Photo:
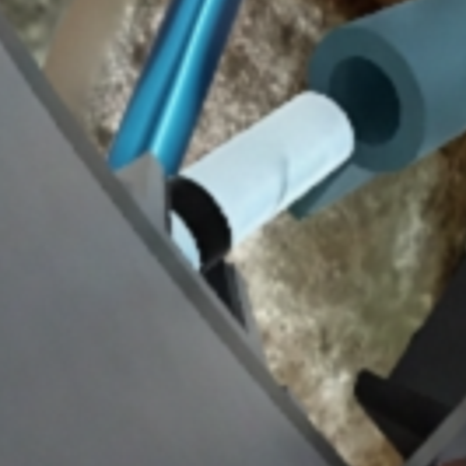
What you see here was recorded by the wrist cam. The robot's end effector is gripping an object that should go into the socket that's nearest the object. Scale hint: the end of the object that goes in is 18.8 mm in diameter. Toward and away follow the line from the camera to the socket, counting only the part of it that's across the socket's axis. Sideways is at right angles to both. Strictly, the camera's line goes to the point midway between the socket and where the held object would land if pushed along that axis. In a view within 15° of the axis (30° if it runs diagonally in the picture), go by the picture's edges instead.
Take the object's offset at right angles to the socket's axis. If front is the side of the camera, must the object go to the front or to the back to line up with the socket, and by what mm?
To the front, 12.1 mm.
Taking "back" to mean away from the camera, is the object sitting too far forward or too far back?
too far back
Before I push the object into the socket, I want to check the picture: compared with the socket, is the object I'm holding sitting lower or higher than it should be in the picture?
lower
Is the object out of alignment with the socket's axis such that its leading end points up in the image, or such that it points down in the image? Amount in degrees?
up, 8°
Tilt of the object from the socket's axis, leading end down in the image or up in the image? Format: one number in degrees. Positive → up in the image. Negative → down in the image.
8
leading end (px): [321, 127]
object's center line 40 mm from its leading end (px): [203, 212]
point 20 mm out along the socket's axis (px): [302, 131]
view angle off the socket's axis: 46°
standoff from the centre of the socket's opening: 4.4 mm
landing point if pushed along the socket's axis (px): [334, 121]
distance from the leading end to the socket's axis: 12.1 mm
